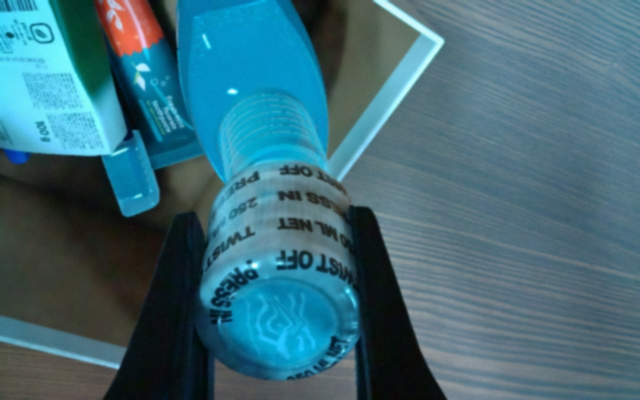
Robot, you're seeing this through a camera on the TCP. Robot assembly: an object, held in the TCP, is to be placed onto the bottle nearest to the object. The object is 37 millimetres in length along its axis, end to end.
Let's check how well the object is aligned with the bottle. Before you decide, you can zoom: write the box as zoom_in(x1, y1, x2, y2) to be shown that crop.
zoom_in(110, 110, 390, 390)
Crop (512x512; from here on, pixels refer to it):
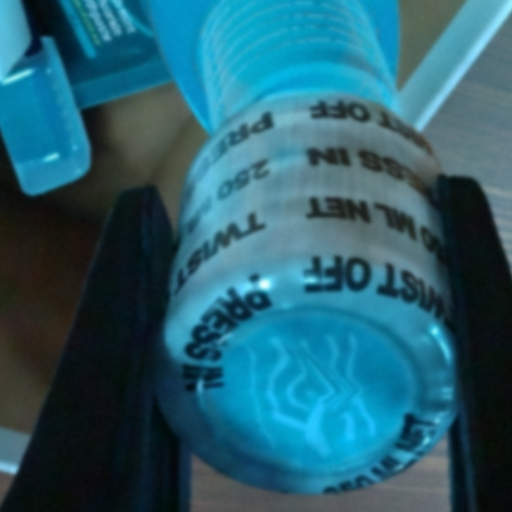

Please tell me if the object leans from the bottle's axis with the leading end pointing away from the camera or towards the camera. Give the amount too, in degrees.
6° away

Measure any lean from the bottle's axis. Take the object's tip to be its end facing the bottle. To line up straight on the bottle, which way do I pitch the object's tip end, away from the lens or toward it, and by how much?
Toward the lens, 6°

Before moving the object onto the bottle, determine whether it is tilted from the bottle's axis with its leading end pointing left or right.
Right

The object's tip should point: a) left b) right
a

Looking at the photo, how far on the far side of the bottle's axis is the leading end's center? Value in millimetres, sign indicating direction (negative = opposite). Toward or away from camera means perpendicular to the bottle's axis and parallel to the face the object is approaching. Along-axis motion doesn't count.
4.5

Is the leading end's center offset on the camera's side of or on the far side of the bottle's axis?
Far side

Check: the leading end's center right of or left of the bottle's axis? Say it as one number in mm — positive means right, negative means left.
-1.2

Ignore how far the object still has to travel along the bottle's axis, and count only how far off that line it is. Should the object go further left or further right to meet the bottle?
right

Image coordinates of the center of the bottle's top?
(313, 143)

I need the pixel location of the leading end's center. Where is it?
(316, 191)

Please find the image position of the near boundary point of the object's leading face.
(289, 83)

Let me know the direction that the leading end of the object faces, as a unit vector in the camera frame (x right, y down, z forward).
[-0.03, -0.53, 0.85]

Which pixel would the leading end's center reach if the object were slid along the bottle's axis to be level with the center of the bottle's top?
(311, 172)

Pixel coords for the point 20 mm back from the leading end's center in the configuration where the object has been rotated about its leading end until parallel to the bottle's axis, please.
(344, 298)
